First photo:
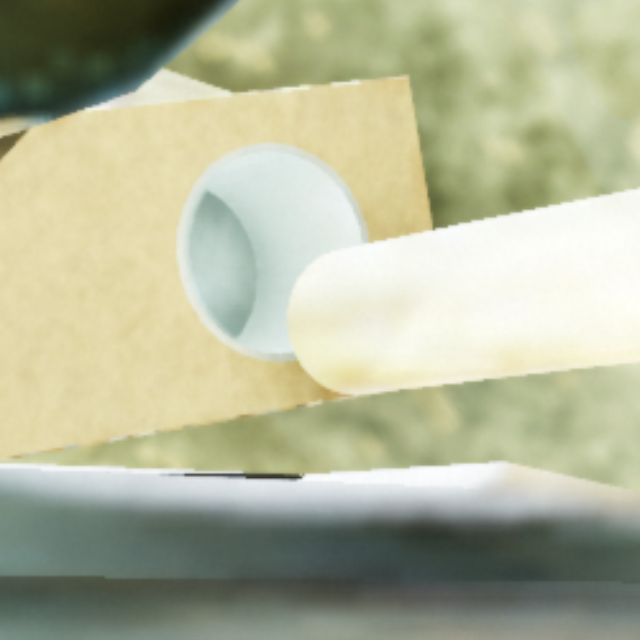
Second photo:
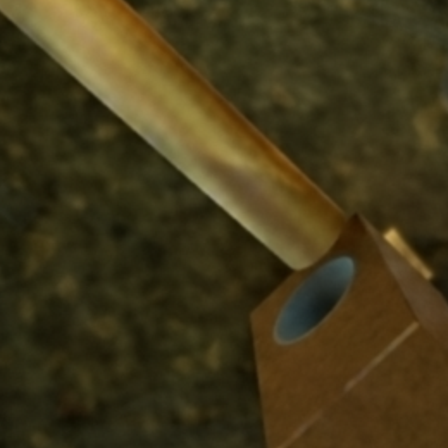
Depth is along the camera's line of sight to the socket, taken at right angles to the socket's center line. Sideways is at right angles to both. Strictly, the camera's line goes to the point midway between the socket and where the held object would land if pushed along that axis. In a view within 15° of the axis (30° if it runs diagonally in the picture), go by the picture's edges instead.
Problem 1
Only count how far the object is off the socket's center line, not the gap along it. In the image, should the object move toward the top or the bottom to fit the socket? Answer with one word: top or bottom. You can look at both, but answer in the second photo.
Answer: bottom
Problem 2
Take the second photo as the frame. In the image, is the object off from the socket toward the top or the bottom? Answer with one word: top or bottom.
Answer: top
